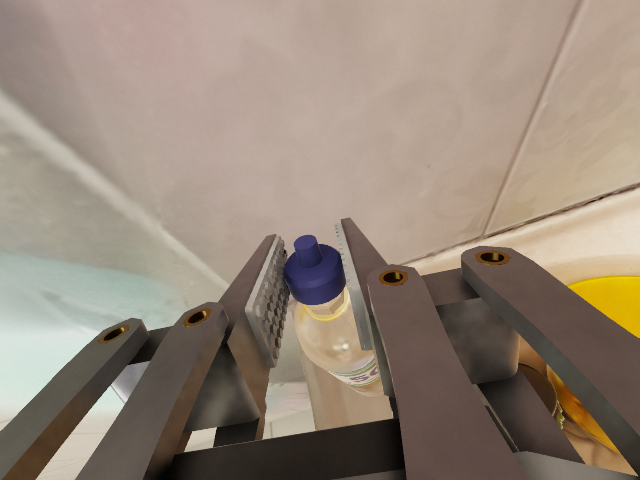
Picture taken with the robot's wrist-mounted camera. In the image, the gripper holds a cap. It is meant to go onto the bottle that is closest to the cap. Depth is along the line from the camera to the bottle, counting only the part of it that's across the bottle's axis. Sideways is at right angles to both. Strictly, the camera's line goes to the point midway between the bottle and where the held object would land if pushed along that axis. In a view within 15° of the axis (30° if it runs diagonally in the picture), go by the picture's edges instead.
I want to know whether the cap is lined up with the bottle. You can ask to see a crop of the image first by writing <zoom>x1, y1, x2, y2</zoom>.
<zoom>260, 220, 380, 340</zoom>
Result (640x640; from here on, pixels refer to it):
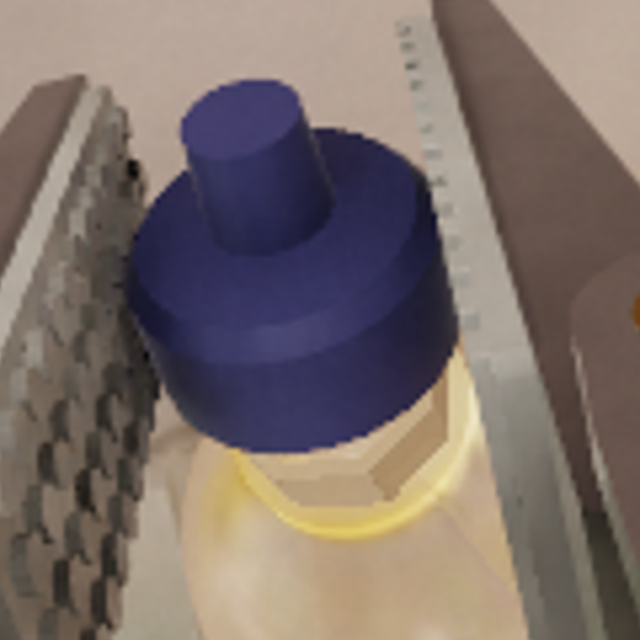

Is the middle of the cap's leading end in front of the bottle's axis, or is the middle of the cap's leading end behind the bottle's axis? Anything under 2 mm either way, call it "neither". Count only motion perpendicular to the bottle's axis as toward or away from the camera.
neither

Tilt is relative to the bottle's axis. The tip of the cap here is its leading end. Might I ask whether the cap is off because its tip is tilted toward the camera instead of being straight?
Yes

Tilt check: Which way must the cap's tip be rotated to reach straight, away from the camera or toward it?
The tip must be rotated 13° away from the camera.
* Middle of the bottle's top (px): (326, 370)
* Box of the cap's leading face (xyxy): [159, 221, 462, 455]
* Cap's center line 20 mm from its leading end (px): (247, 138)
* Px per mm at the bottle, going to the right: 11.9
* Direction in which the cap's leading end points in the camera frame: [0.22, 0.78, 0.59]
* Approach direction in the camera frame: [0.27, 0.58, 0.77]
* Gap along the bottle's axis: 7 mm
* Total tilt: 16°
